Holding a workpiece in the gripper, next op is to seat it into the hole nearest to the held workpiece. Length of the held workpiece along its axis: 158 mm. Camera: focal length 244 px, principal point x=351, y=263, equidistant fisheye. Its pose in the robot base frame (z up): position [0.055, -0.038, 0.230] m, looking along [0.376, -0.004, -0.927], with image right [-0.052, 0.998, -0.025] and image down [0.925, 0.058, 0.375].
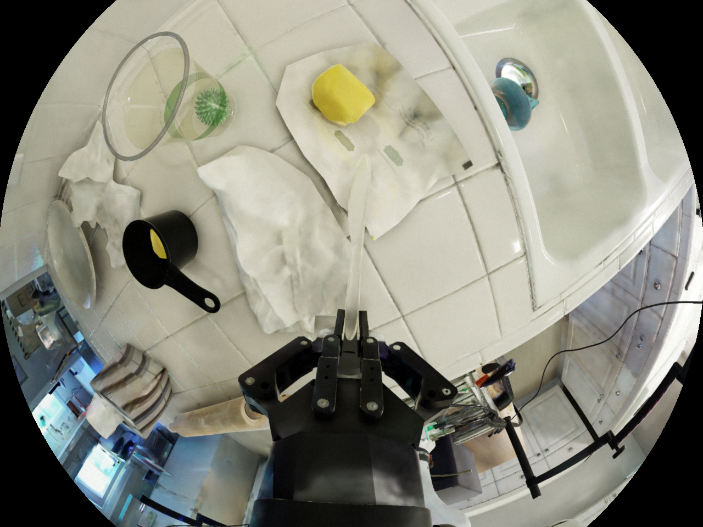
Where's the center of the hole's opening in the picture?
x=348, y=352
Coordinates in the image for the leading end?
x=349, y=339
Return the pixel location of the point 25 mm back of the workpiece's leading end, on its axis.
x=351, y=317
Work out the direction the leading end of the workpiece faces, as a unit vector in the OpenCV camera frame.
[-0.07, 0.93, 0.35]
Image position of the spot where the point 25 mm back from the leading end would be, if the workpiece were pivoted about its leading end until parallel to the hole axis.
x=351, y=317
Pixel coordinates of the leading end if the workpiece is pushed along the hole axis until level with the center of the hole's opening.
x=348, y=354
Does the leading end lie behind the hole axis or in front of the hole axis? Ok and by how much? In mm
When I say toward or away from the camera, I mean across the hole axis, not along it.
4.0 mm in front
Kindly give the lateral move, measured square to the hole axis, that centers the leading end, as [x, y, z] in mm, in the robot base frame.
[0.0, 0.2, -4.0]
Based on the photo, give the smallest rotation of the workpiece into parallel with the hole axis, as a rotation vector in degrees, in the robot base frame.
[0, 1, 1]
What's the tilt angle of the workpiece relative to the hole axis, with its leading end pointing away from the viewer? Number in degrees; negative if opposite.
-1
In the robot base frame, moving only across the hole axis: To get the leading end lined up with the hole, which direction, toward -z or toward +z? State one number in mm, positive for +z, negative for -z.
-4.0
